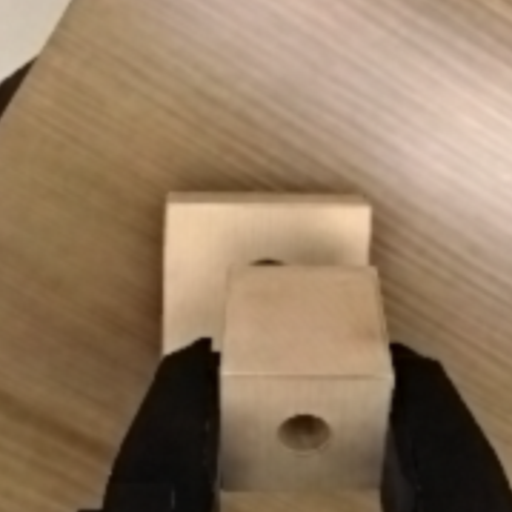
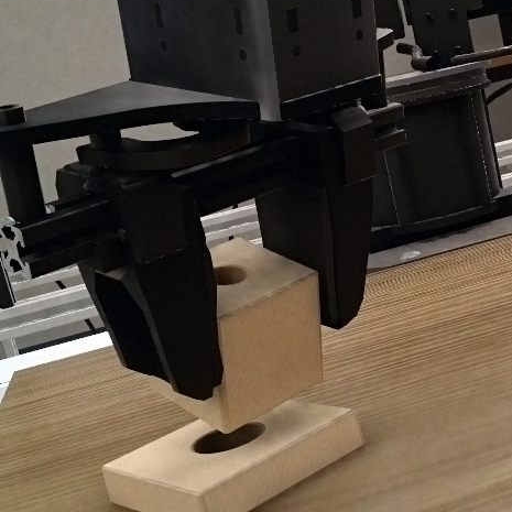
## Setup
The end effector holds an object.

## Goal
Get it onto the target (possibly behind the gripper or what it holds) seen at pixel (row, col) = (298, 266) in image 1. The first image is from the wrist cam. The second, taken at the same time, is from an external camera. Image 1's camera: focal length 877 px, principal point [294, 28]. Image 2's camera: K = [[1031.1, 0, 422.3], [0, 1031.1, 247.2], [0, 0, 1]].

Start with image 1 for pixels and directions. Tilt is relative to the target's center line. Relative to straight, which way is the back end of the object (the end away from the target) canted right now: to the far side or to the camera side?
Far side
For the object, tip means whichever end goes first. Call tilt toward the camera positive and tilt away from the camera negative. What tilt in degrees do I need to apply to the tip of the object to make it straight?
-18°
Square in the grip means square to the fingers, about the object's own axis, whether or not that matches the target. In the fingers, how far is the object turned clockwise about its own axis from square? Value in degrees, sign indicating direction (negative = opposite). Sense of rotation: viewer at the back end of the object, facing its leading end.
0
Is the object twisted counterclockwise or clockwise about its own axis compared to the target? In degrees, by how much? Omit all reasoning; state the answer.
1° counterclockwise
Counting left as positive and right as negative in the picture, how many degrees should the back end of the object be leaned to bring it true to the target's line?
-5°
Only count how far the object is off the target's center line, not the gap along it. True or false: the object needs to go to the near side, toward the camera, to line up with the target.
True
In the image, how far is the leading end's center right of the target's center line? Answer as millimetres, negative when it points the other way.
6.4
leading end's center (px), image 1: [299, 319]
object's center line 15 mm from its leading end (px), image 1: [301, 374]
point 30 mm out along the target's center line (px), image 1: [273, 362]
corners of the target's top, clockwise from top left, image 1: [163, 202], [373, 204], [365, 390], [160, 392]
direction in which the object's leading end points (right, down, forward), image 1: [-0.02, -0.42, 0.91]
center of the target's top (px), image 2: [228, 437]
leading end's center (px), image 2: [237, 383]
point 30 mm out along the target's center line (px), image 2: [195, 318]
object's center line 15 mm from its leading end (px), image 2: [232, 329]
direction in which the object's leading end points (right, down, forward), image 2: [0.00, 0.90, 0.43]
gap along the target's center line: 11.2 mm
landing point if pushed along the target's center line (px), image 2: [249, 426]
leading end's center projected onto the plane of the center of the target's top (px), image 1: [295, 297]
